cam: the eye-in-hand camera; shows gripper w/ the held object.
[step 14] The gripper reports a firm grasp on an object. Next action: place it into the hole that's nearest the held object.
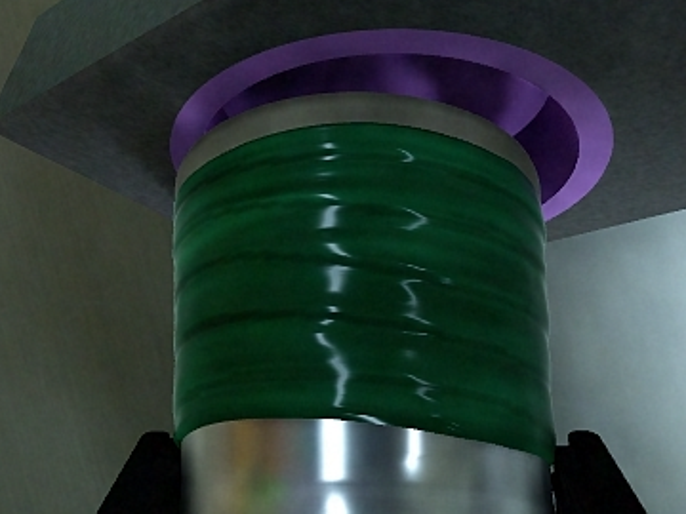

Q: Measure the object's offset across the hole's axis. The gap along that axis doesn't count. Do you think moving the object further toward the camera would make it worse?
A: No
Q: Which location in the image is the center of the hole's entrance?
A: (385, 169)
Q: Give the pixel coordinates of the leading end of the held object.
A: (354, 195)
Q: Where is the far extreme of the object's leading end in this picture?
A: (359, 266)
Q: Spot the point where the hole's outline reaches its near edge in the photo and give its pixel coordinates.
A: (384, 53)
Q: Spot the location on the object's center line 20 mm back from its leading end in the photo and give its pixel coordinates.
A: (357, 331)
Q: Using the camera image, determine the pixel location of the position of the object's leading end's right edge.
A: (535, 193)
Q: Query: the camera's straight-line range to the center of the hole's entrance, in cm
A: 10.5 cm
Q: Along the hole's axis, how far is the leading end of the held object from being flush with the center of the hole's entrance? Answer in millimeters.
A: 2.7 mm
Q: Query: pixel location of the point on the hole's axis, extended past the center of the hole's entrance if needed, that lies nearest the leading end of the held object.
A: (386, 185)
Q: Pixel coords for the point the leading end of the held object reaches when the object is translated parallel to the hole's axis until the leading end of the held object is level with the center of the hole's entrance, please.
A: (353, 179)
